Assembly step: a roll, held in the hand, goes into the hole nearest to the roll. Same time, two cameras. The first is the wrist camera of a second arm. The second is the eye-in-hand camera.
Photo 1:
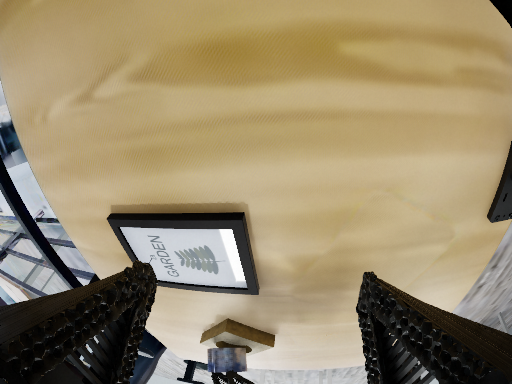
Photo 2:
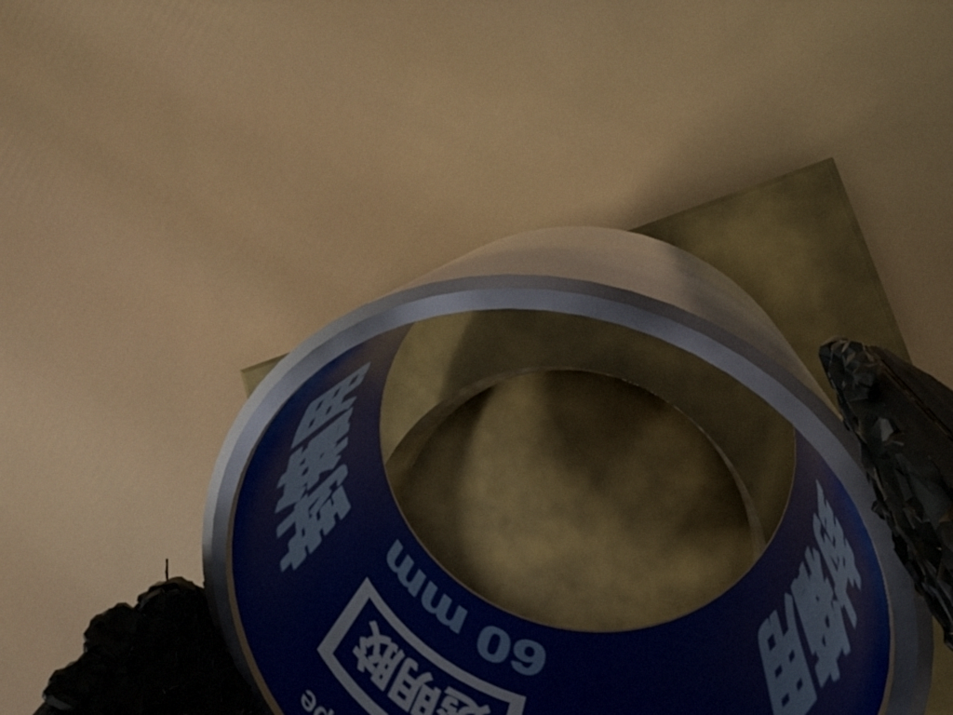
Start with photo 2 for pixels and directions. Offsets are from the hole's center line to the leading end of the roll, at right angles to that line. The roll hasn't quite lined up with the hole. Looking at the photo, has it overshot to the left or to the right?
It has overshot to the right.
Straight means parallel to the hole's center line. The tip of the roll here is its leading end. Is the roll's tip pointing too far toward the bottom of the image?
No
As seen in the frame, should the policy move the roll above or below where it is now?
Below
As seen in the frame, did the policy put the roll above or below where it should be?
Above
